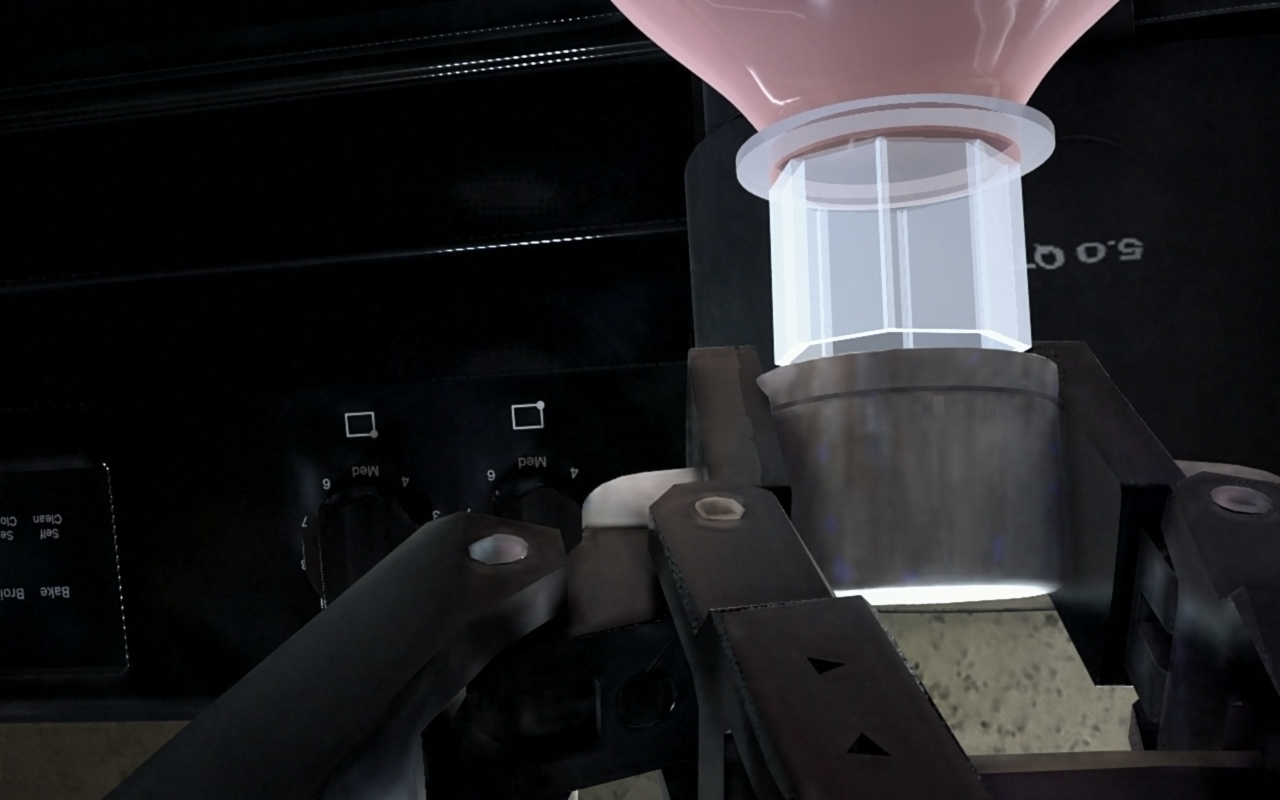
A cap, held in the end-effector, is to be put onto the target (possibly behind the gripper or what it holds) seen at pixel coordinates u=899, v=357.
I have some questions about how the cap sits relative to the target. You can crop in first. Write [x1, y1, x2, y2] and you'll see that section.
[660, 160, 1180, 680]
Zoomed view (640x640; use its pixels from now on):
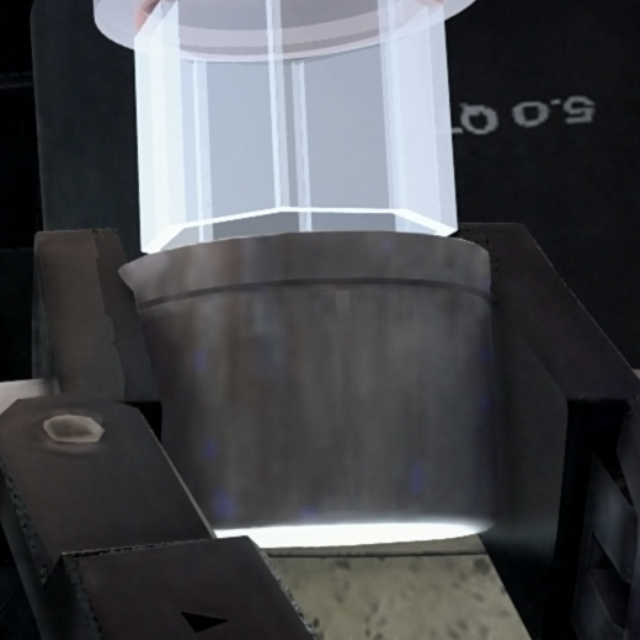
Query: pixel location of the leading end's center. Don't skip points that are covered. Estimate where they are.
(297, 265)
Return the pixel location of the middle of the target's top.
(294, 242)
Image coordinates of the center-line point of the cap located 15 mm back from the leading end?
(308, 438)
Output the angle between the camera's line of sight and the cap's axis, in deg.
78
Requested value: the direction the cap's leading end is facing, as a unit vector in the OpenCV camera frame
[-0.03, -0.98, 0.20]
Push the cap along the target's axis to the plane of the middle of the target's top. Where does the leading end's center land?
(296, 246)
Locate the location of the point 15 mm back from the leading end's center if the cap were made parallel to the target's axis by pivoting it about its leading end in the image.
(306, 438)
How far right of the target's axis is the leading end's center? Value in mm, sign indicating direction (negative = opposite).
0.1
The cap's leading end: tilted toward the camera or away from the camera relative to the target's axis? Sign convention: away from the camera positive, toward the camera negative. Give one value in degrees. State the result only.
0
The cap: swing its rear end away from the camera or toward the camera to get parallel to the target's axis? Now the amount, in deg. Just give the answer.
0 deg
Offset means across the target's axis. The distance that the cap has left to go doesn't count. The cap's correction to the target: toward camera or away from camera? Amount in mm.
Toward camera, 1.7 mm.
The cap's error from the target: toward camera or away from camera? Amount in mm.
Away from camera, 1.7 mm.
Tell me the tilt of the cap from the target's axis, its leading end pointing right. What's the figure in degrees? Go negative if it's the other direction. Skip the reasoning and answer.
-1
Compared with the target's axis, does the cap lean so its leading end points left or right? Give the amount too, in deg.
1 deg left
